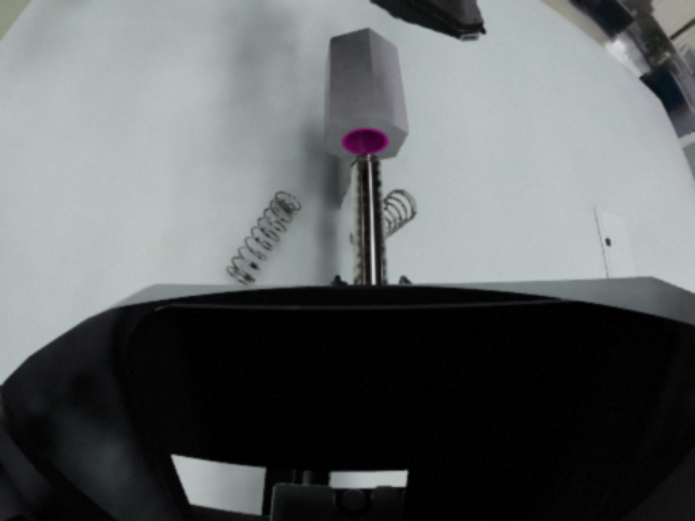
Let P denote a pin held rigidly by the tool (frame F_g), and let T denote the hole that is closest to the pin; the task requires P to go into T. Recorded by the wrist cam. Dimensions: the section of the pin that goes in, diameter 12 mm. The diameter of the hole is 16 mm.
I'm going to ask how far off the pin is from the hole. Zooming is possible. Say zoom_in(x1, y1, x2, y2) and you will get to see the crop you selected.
zoom_in(270, 110, 430, 270)
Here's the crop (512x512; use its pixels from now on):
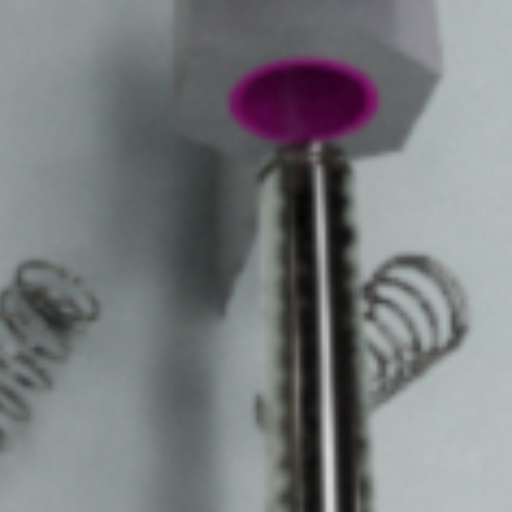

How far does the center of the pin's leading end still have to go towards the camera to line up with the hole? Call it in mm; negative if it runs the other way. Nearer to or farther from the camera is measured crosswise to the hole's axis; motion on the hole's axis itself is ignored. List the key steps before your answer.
Leading end at (306, 166), hole at (303, 102)
Gap along the axis ≈ 7.2 mm
Pushed straight in, it lands at (304, 119)
Its miss has a component of 16.6 px away from the camera
Scale that way ≈ 4.4 px/mm
Offset = 16.6 / 4.4 = 3.8 mm
Final answer: 3.8

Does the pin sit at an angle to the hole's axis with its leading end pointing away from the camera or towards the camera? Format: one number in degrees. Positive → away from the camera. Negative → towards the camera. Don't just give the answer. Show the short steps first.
Leading end at (306, 166)
30 mm back along its center line: (315, 379)
If it were straight, that would be at (315, 388)
The difference has a component of 8.1 px towards the camera
At about 3.12 px/mm, that's 8.1 / 3.12 = 2.6 mm
Its rear end leans asin(2.6 / 30) = 5° that way, so its leading end points away from the camera
Final answer: 5

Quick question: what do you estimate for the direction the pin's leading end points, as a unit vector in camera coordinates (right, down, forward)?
[-0.01, -0.93, 0.36]

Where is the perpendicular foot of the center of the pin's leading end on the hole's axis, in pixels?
(306, 150)
